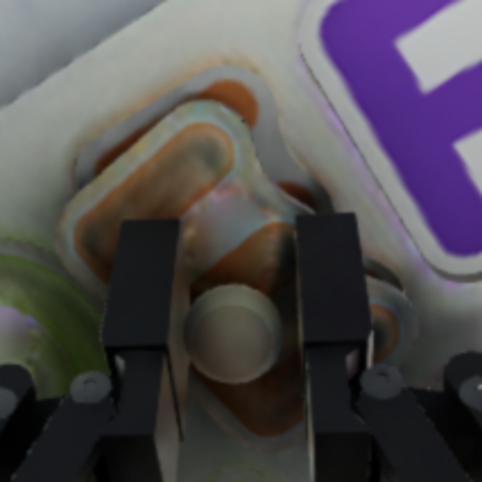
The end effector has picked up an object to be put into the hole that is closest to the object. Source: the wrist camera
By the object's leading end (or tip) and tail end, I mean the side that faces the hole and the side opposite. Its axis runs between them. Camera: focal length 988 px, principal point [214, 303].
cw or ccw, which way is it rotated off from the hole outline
ccw
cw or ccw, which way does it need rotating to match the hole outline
cw
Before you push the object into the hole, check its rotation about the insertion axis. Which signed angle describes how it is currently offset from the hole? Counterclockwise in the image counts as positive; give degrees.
+8°
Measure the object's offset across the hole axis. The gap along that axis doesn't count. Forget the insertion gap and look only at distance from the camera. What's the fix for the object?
Move it toward the camera.
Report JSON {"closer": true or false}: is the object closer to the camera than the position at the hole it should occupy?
{"closer": false}
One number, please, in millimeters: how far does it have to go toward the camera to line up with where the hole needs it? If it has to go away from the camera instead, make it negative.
+3 mm
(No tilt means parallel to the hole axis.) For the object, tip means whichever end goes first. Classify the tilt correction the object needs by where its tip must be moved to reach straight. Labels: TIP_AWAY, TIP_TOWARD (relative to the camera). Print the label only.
TIP_TOWARD
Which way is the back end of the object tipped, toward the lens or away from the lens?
Toward the lens
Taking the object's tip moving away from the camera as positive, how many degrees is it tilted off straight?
7°
